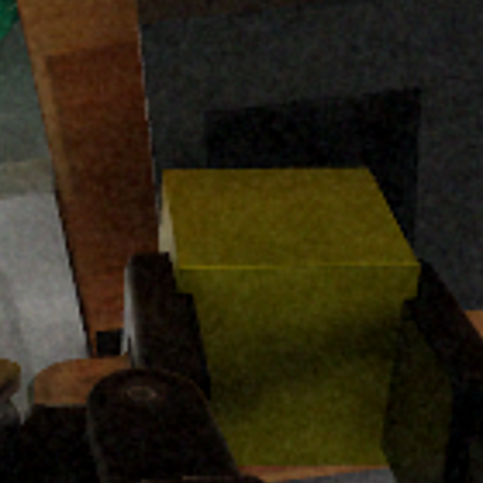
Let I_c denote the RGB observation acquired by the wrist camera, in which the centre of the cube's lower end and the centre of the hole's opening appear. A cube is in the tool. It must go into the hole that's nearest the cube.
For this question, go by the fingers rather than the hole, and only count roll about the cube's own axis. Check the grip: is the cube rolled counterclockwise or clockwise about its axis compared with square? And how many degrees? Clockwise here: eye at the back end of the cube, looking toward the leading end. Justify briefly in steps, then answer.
Across its leading end, its midline runs from (159, 262) to (359, 260)
Square in the fingers, that would run from (159, 259) to (358, 263)
So it's rolled about 2° counterclockwise
=> 2° counterclockwise

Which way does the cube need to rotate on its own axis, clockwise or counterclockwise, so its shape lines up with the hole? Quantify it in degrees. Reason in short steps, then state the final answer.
Across its leading end, its midline runs from (159, 262) to (359, 260)
Matched to the hole, that would run from (159, 272) to (359, 249)
So it's rolled about 7° clockwise
=> 7° counterclockwise

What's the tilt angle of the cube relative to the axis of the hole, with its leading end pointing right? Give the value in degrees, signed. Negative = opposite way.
-2

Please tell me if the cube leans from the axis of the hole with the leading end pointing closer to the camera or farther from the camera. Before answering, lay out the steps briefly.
If it were straight, the cube would be seen about 39° from end-on
It's seen about 30° from end-on
Its back end leans 39 - 30 = 9° closer to the camera, so its leading end points farther from the camera
=> Farther

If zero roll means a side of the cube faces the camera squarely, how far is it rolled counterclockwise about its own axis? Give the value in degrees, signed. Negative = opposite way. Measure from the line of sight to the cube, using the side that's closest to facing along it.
-18

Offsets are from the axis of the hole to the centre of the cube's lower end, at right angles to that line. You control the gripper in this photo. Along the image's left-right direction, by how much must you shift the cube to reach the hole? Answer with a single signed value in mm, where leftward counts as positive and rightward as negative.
-10.3 mm

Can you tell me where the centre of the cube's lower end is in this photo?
(259, 261)

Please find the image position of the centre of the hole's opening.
(313, 189)

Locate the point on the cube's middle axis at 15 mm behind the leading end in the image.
(274, 315)

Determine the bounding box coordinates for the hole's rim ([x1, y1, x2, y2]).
[203, 86, 420, 282]

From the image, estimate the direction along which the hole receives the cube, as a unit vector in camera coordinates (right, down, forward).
[-0.01, -0.58, 0.81]

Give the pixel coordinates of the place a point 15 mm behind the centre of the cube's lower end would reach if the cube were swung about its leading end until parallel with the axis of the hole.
(274, 329)

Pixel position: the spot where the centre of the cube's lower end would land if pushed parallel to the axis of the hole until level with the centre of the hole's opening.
(246, 204)

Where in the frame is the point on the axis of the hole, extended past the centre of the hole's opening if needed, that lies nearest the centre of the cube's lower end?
(330, 246)
